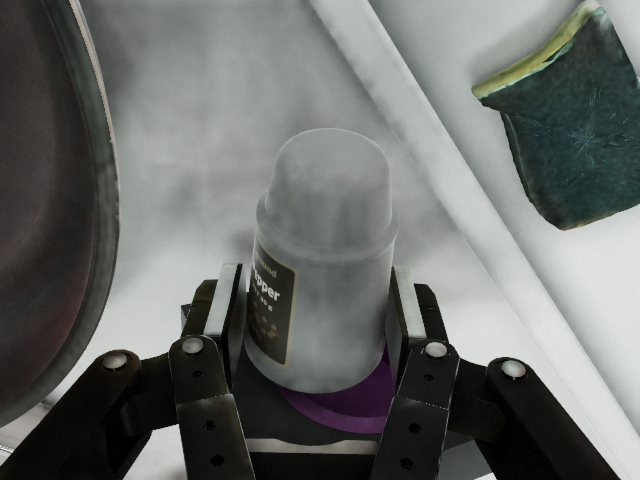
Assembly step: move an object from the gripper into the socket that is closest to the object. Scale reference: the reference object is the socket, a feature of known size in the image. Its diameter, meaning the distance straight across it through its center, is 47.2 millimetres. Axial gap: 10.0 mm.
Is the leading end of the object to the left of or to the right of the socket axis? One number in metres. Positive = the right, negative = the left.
-0.015
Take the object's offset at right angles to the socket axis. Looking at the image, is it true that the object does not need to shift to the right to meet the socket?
No
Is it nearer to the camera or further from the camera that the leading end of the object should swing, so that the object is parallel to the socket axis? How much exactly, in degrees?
nearer, 7.6 degrees
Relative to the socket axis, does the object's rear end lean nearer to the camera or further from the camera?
nearer
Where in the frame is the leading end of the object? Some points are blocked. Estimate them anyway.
[314, 334]
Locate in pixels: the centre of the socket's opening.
[356, 361]
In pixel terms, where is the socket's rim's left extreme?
[287, 350]
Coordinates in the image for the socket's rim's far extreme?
[361, 316]
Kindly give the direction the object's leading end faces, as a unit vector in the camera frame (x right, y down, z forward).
[-0.08, 0.76, 0.65]
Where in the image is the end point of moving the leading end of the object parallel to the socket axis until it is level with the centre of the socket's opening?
[311, 356]
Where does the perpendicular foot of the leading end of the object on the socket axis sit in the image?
[360, 339]
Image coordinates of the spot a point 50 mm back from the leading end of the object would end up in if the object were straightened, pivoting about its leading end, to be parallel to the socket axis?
[330, 201]
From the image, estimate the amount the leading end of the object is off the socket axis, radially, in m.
0.015 m
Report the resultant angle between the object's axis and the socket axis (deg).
7.6 degrees
